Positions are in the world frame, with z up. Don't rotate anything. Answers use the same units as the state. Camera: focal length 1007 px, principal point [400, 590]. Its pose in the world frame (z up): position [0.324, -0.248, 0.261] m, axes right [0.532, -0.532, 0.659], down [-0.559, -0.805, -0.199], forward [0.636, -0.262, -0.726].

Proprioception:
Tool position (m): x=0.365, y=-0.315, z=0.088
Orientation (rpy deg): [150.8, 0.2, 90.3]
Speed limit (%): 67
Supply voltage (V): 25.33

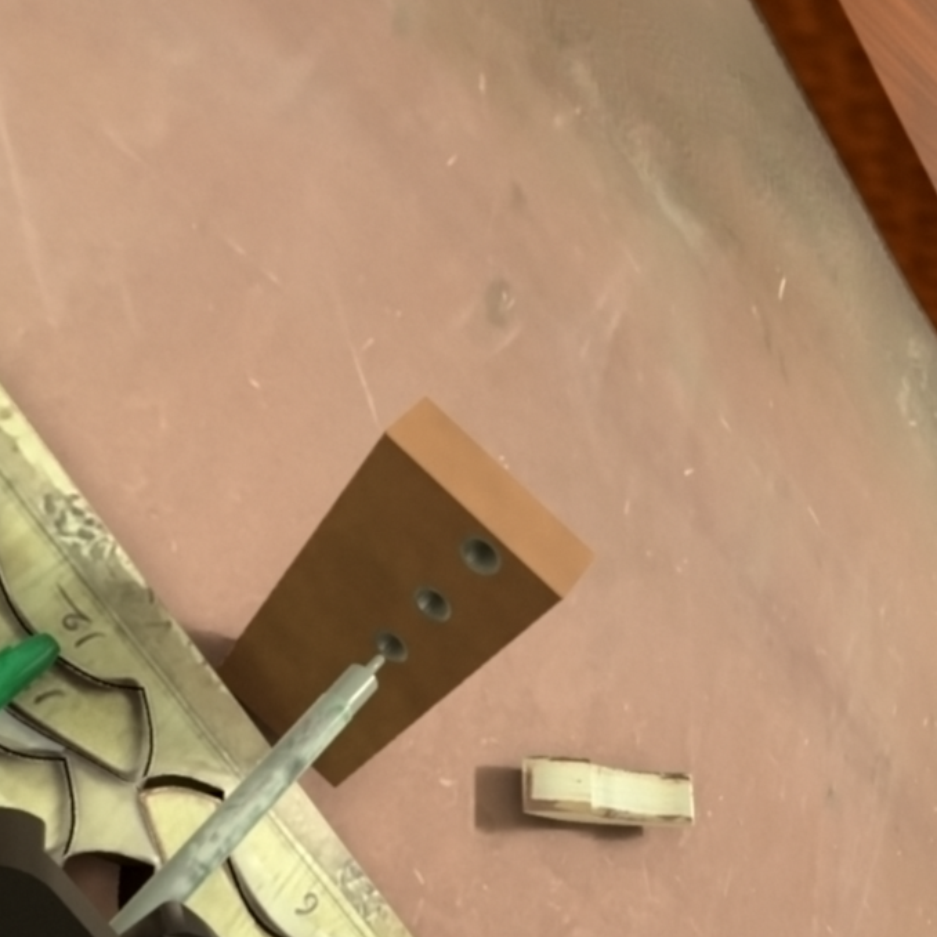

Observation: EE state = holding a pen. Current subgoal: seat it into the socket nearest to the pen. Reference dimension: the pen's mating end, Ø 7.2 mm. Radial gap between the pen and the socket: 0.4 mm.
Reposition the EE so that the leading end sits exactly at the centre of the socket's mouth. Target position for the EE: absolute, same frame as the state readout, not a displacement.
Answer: x=0.385, y=-0.315, z=0.089
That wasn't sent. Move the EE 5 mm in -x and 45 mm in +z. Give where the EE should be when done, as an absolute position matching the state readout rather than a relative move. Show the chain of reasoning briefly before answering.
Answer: Now at x=0.365, y=-0.315, z=0.088
Move by x=-0.005, y=0.000, z=0.045
x: 0.365 - 0.005 = 0.360
y: -0.315 + 0.000 = -0.315
z: 0.088 + 0.045 = 0.133
Answer: x=0.360, y=-0.315, z=0.133
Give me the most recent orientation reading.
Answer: [150.8, 0.2, 90.3]
